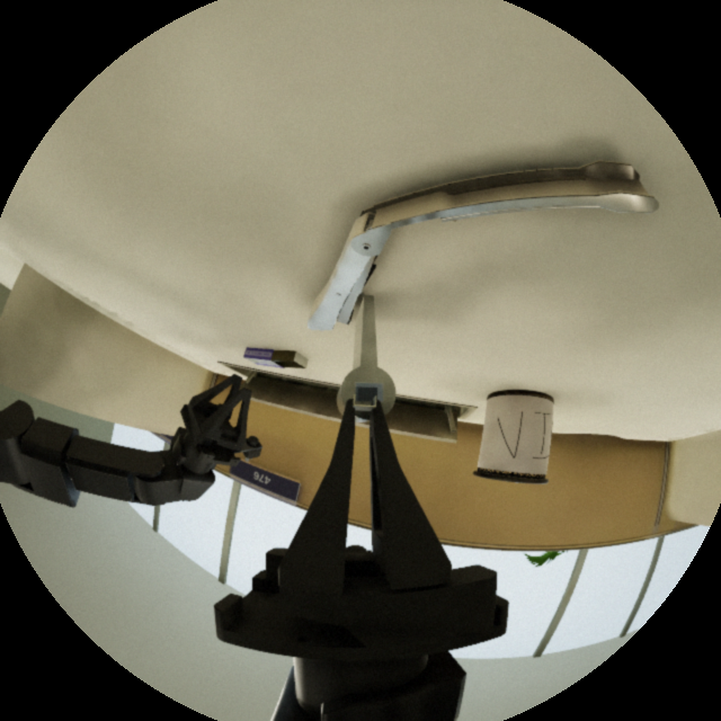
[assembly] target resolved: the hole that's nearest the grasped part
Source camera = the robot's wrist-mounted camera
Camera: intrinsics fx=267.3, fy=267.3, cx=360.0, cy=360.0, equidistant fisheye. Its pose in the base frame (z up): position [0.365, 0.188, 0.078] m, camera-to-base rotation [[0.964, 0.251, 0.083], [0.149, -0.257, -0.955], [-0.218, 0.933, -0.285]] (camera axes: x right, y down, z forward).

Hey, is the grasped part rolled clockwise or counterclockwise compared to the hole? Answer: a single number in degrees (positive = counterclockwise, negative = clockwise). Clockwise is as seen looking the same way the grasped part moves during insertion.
-3

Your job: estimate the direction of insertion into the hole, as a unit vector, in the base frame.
[0.00, -1.00, 0.00]

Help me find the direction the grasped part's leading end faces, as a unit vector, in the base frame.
[0.11, -0.99, -0.03]

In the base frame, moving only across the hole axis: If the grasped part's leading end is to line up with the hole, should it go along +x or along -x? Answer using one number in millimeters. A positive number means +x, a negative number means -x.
2.0

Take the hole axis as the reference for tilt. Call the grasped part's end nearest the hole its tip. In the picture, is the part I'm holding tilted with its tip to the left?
No

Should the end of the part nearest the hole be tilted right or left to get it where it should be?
left

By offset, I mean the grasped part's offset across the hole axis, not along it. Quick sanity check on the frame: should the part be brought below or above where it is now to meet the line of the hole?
Above

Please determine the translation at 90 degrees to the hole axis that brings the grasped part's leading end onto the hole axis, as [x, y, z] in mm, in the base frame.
[2.0, 0.0, -7.7]

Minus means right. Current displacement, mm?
3.6 mm

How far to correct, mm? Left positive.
-3.6 mm

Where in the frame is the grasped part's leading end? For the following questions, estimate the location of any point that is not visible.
[362, 406]

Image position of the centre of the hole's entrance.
[369, 392]

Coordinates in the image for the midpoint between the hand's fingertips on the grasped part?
[363, 403]

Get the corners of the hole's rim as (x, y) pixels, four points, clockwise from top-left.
[355, 382], [382, 383], [382, 401], [355, 400]

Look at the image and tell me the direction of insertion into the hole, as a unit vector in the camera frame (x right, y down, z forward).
[-0.15, 0.26, 0.95]

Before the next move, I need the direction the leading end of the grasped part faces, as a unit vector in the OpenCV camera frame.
[-0.04, 0.25, 0.97]

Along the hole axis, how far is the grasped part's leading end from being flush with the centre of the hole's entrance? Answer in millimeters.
Hard to tell from nearly end-on: probably 0 to 11 mm. A look from the side would settle it.

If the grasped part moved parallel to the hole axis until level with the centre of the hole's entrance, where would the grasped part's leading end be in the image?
[362, 406]
